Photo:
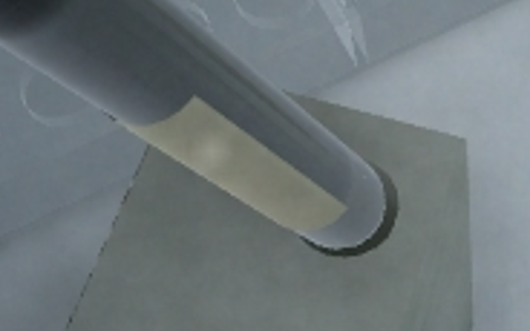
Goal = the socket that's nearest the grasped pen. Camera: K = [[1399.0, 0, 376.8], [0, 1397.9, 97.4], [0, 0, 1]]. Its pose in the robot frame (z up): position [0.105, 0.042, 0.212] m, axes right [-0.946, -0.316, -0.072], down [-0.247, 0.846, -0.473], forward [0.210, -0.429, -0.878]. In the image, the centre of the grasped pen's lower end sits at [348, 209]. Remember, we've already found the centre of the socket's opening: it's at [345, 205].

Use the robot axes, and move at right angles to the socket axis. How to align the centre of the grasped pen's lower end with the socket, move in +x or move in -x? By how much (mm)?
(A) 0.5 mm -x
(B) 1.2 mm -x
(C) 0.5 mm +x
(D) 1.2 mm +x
D
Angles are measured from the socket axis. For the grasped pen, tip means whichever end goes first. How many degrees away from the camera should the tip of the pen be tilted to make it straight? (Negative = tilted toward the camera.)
-5°
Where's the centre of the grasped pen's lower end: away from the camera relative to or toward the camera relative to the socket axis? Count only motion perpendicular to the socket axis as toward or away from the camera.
Toward
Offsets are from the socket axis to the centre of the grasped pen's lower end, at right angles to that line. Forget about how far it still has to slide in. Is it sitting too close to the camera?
Yes
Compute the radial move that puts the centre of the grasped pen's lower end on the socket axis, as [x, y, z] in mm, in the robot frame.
[1.2, -1.5, 0.0]
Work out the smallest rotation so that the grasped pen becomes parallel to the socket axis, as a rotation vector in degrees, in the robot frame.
[12, -12, 0]
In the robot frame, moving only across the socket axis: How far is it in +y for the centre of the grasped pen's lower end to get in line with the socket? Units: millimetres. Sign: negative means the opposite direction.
-1.5
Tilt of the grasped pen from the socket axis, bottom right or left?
Right
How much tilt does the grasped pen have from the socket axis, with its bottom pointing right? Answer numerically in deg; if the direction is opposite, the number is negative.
16
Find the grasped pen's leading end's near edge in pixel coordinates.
[358, 249]
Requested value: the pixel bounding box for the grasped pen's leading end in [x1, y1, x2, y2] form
[308, 167, 389, 252]
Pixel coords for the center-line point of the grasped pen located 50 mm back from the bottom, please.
[106, 32]
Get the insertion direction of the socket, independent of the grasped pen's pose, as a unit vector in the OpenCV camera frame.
[0.07, 0.47, 0.88]
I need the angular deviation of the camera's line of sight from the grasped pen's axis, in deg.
25°
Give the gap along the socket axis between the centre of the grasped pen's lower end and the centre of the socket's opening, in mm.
3.0 mm
